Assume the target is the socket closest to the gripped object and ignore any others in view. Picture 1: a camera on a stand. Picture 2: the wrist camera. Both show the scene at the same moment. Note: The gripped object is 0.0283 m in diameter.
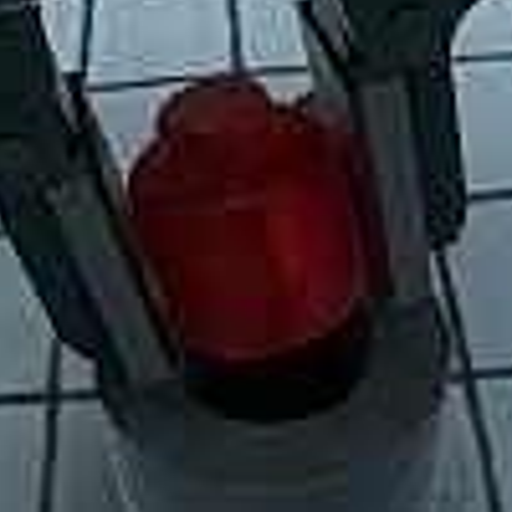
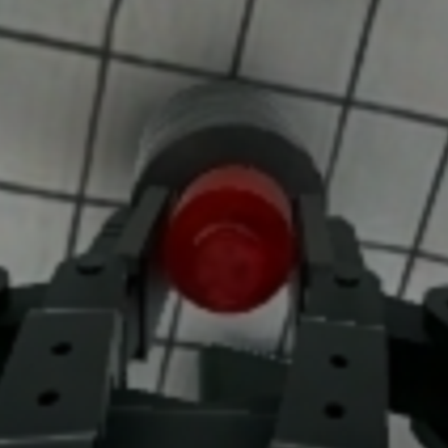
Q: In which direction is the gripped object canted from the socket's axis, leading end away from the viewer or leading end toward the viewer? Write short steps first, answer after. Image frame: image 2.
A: Leading end at [234, 222]
30 mm back along its center line: [225, 267]
If it were straight, that would be at [245, 292]
The difference has a component of 26.0 px toward the viewer
At about 4.44 px/mm, that's 26.0 / 4.44 = 5.9 mm
Its tail end leans asin(5.9 / 30) = 11° that way, so its leading end points away from the viewer
So: Away
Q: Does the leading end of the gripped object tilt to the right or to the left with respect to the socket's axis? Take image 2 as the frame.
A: Right
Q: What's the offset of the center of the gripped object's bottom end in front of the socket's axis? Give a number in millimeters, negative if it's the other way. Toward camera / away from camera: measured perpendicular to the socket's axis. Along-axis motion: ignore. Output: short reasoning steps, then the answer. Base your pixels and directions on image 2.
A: Image 2: leading end at [234, 222], socket at [230, 218]
Image 1: leading end at [266, 289], socket at [271, 340]
Let g be the gap along the axis, d the offset away from image 2's camera, and s the offset to the right in image 2
s ≈ 0.8 mm
In image 2 it looks 1.1 mm out along the axis: 0.45 g + 0.89 d = 1.1
In image 1 it looks 7.1 mm out along the axis: 0.67 g - 0.7 d + 0.27 s = 7.1
Solving: g = 7.6 mm, d = -2.6 mm
So: +2.6
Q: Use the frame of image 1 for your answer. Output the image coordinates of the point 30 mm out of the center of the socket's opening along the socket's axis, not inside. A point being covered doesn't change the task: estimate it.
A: [258, 178]
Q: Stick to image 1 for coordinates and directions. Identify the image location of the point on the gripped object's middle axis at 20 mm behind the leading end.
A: [229, 169]
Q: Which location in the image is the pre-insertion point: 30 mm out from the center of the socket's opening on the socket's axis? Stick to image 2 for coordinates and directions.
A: [240, 283]
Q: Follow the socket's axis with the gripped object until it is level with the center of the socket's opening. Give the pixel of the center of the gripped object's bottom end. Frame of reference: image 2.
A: [232, 208]
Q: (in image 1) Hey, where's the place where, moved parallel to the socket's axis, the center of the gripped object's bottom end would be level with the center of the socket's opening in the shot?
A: [269, 326]
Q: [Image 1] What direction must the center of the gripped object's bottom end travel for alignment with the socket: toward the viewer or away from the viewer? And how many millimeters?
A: Toward, 2.7 mm
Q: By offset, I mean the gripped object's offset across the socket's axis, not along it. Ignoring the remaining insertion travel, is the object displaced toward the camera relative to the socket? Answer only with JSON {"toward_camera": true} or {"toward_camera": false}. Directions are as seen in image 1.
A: {"toward_camera": false}
